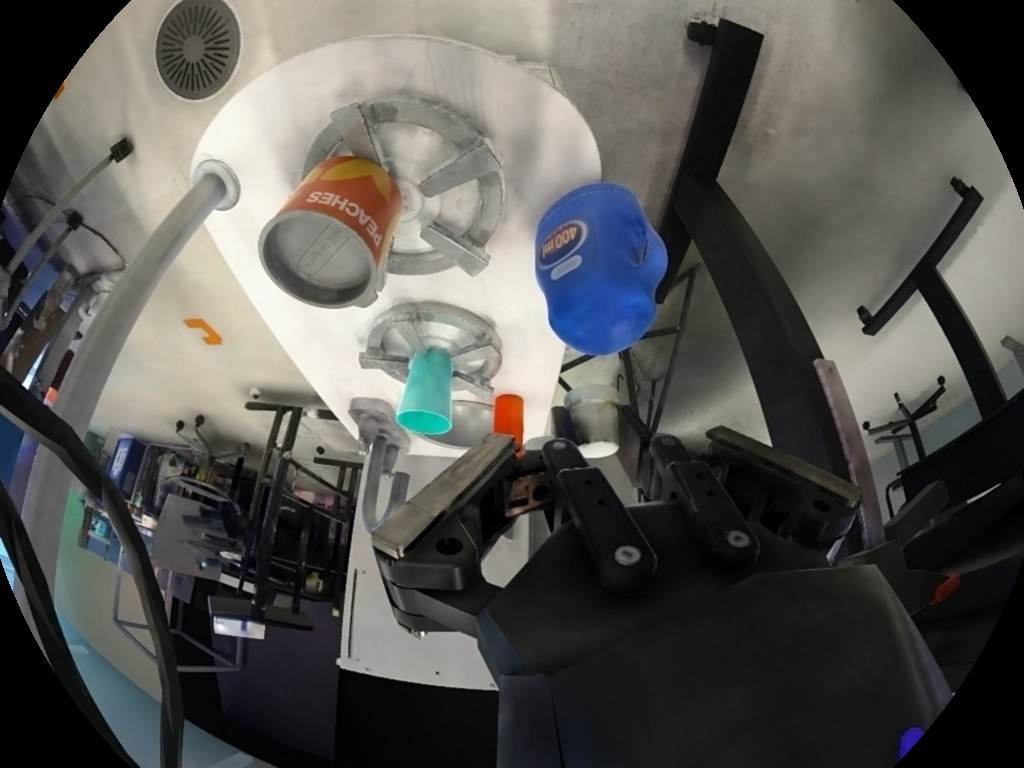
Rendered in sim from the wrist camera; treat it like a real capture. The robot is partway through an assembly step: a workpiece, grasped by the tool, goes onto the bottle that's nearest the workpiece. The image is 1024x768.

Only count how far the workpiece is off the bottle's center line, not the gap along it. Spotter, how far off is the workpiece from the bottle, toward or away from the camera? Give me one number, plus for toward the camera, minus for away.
-5.7 mm
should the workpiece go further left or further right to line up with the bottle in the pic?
further right
